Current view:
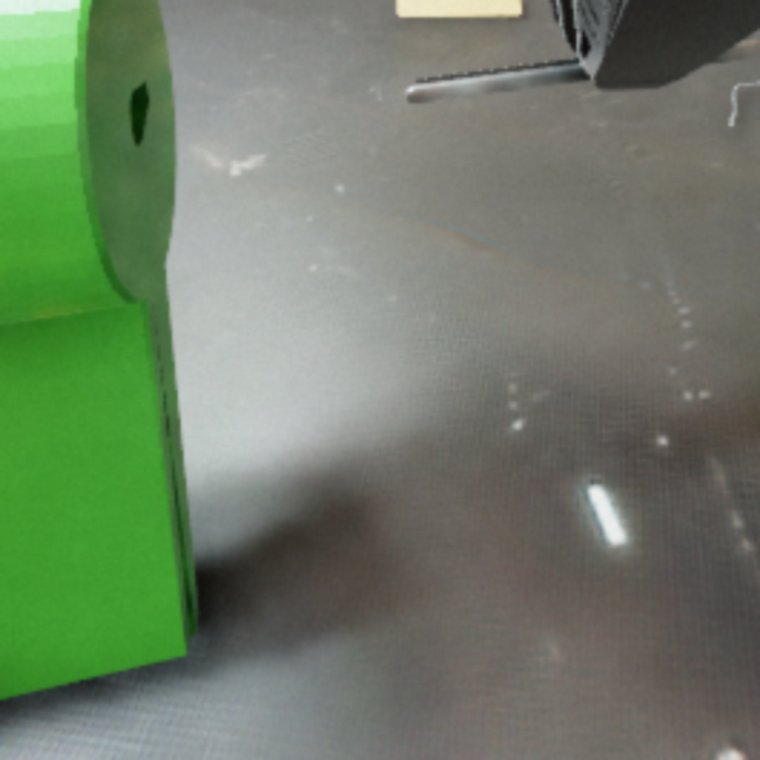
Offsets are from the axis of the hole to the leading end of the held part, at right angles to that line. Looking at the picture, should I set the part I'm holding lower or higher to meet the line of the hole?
higher
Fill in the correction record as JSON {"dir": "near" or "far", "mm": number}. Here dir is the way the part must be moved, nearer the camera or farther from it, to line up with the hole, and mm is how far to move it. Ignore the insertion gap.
{"dir": "near", "mm": 12}
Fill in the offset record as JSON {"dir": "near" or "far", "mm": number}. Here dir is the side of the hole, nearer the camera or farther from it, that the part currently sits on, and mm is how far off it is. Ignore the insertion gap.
{"dir": "far", "mm": 12}
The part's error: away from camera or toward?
Away from the camera.
